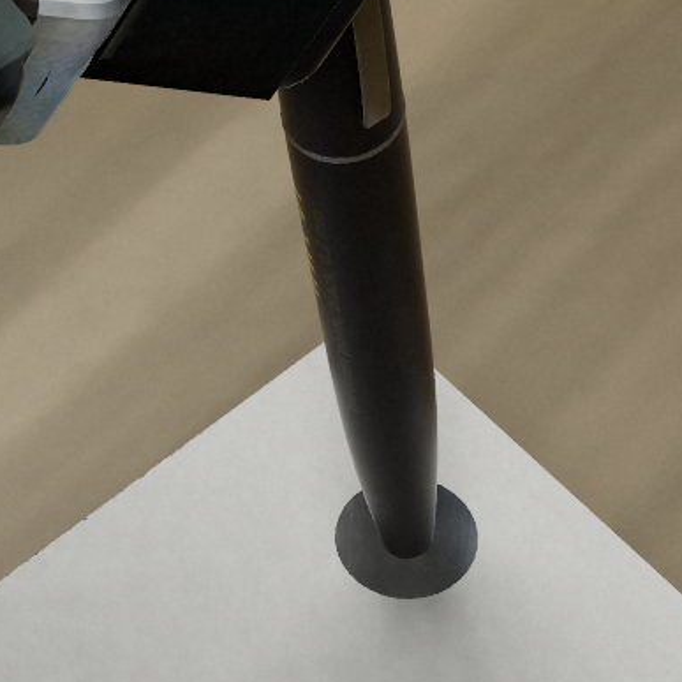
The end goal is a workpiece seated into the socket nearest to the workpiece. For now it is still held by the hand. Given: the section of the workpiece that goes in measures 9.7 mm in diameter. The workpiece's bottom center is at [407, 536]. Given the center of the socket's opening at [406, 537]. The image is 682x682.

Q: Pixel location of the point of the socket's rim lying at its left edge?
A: [334, 533]

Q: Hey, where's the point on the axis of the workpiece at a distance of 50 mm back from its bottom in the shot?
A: [366, 261]

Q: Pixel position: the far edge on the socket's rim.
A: [410, 477]

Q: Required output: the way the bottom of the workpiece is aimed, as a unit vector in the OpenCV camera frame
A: [0.07, 0.49, 0.87]

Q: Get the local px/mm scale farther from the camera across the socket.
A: 8.4

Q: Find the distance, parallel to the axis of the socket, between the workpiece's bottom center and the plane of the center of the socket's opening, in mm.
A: 0.3 mm

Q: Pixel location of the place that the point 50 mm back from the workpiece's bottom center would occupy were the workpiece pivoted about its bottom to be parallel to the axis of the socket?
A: [425, 245]

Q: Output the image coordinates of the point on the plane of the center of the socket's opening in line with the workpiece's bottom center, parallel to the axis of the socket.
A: [407, 538]

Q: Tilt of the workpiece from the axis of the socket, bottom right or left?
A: Right

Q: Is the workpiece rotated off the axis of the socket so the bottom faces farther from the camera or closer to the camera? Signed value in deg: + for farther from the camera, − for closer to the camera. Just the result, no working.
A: 2
